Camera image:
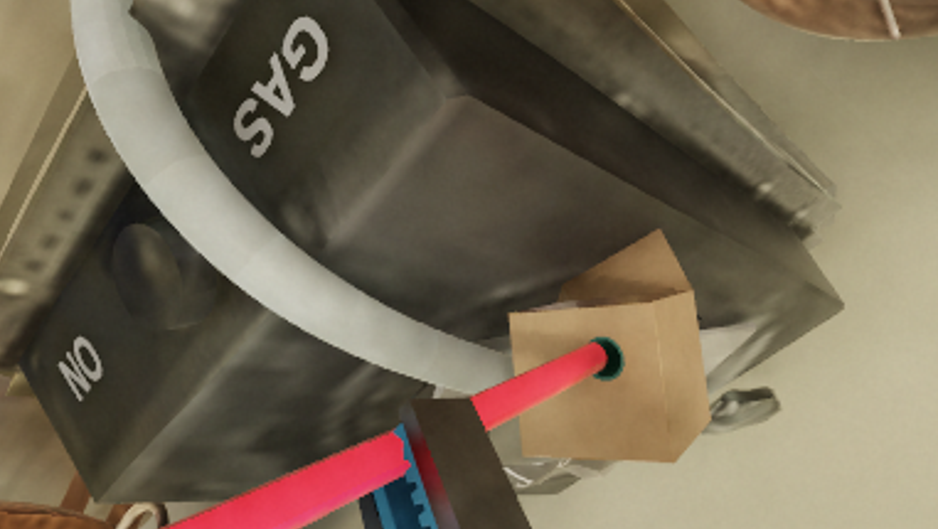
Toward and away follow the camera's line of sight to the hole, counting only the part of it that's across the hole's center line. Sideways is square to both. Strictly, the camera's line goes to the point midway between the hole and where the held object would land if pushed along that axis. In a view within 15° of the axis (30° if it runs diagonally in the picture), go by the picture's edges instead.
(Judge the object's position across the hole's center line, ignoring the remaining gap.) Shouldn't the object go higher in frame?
No
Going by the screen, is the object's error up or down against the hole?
The error is up on the screen.
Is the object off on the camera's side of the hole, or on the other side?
the other side
